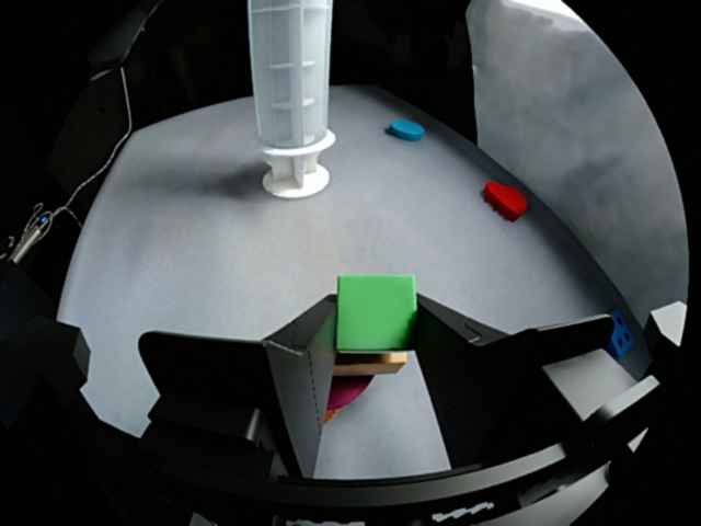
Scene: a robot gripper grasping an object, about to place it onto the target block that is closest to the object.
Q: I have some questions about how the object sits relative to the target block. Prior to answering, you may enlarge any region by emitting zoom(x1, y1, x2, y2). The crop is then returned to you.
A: zoom(190, 140, 510, 460)
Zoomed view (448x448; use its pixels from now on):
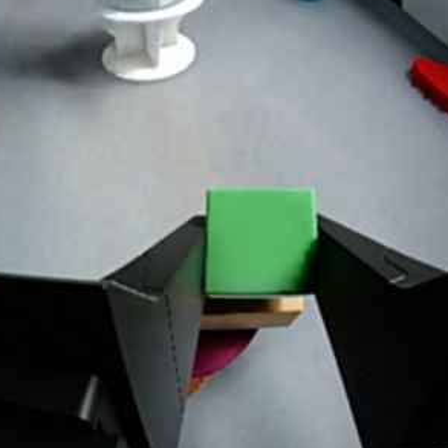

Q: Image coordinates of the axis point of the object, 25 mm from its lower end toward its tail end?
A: (261, 240)

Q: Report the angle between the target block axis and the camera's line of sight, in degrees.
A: 21°

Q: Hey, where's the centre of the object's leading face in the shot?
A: (255, 254)

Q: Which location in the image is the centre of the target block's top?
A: (216, 283)

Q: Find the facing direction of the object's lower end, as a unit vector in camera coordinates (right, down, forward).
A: [0.02, 0.36, 0.93]

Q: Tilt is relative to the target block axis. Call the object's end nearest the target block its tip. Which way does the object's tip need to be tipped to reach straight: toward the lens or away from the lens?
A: Toward the lens, by 18°.

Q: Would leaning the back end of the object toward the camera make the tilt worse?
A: Yes

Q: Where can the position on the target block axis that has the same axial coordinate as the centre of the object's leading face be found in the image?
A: (218, 273)

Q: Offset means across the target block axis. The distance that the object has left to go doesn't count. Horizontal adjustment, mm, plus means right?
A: -10.1 mm

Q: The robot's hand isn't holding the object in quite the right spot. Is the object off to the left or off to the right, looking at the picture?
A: It's off to the right.

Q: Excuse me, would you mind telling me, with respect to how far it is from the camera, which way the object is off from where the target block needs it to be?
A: Too far from the camera

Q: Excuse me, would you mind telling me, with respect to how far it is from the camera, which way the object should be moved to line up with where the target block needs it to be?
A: Nearer the camera

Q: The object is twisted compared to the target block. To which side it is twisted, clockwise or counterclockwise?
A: Clockwise

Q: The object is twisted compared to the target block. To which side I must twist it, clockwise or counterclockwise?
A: Counterclockwise

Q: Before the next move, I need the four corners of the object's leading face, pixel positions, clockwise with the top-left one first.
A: (211, 212), (298, 212), (301, 297), (208, 297)

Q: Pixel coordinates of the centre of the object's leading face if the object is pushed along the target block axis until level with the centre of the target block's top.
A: (251, 266)
